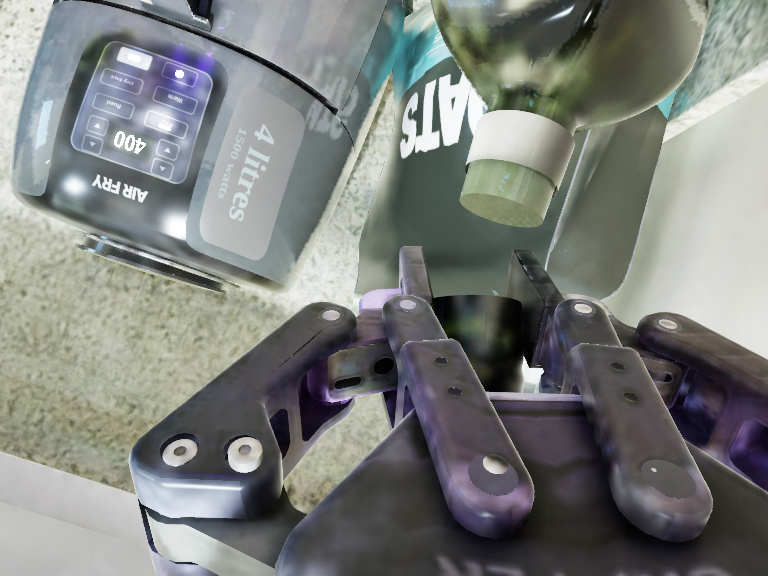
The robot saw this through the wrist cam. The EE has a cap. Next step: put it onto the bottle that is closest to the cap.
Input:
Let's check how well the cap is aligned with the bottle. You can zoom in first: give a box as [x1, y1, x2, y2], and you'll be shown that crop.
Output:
[330, 100, 630, 400]
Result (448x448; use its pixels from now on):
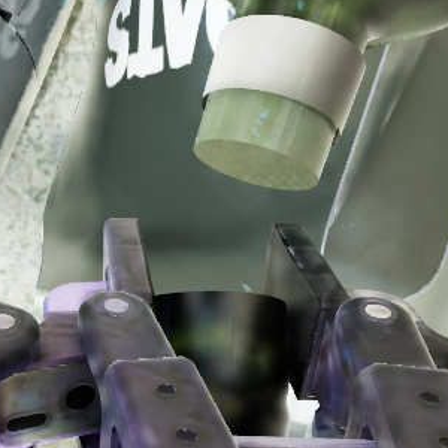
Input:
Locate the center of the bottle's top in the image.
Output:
[254, 165]
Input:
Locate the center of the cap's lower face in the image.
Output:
[208, 306]
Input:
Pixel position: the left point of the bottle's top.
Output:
[192, 148]
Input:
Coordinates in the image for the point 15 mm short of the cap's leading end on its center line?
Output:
[209, 380]
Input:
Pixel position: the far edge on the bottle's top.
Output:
[248, 183]
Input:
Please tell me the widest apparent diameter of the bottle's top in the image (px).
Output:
130 px
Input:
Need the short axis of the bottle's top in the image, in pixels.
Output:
38 px
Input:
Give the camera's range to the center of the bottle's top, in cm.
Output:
17.2 cm
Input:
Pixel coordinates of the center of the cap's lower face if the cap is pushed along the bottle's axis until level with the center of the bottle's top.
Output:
[256, 158]
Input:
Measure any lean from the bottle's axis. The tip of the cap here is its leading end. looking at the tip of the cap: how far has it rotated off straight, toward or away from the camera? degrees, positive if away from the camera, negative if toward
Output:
+5°
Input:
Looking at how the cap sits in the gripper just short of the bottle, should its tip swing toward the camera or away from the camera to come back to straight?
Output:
Its tip should swing 5° toward the camera.
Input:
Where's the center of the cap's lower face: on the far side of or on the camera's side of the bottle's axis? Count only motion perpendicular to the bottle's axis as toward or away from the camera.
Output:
Camera's side
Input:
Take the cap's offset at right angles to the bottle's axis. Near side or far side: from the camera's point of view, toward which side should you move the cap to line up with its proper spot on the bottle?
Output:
Far side
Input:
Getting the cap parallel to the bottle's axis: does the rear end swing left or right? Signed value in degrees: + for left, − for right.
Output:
18
